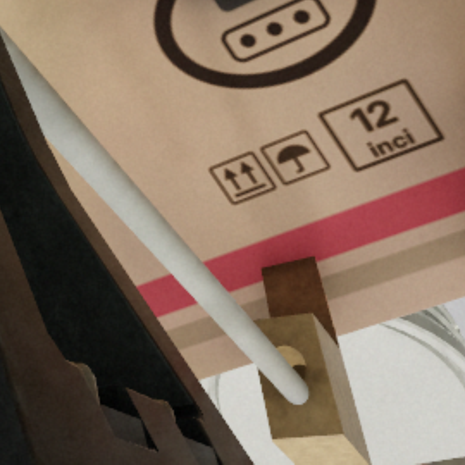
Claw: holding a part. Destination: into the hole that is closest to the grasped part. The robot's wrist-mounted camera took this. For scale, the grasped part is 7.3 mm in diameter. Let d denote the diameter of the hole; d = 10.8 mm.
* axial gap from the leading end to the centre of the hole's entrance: 1.4 mm
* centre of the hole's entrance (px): (287, 365)
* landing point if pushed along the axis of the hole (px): (297, 391)
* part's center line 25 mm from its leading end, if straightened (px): (266, 357)
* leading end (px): (295, 390)
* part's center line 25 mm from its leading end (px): (270, 361)
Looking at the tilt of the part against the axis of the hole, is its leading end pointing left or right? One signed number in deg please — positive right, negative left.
-1
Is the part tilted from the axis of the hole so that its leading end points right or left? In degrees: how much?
1 degree left
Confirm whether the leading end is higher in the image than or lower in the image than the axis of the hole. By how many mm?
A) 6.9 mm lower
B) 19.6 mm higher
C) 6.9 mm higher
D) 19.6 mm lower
A
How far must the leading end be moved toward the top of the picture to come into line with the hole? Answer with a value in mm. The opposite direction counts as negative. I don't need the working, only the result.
+6.9
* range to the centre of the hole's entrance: 32.3 cm
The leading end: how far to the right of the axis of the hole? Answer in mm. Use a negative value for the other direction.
+0.2
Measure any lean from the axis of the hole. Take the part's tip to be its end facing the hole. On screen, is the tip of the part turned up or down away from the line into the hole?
up
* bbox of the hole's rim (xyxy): [268, 345, 306, 386]
